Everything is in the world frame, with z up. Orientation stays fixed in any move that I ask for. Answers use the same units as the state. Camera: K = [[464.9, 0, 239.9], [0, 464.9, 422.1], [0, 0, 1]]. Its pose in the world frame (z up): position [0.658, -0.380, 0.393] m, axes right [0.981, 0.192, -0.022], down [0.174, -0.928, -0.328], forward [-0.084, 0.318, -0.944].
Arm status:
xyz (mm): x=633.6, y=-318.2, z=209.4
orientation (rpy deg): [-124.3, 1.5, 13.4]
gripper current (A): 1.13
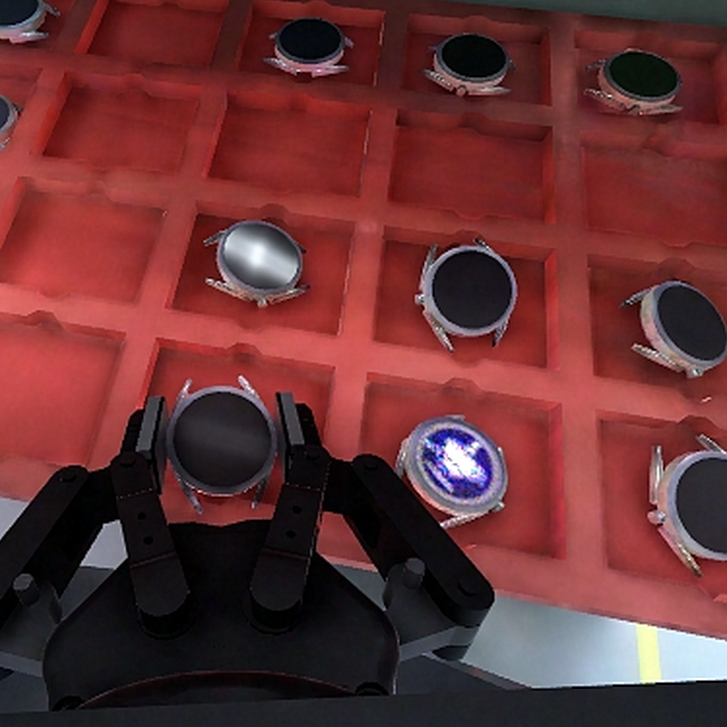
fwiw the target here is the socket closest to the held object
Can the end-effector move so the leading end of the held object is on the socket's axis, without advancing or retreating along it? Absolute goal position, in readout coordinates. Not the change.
x=633.5, y=-301.4, z=209.4

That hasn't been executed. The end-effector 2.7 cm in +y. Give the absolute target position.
x=633.6, y=-291.2, z=209.4
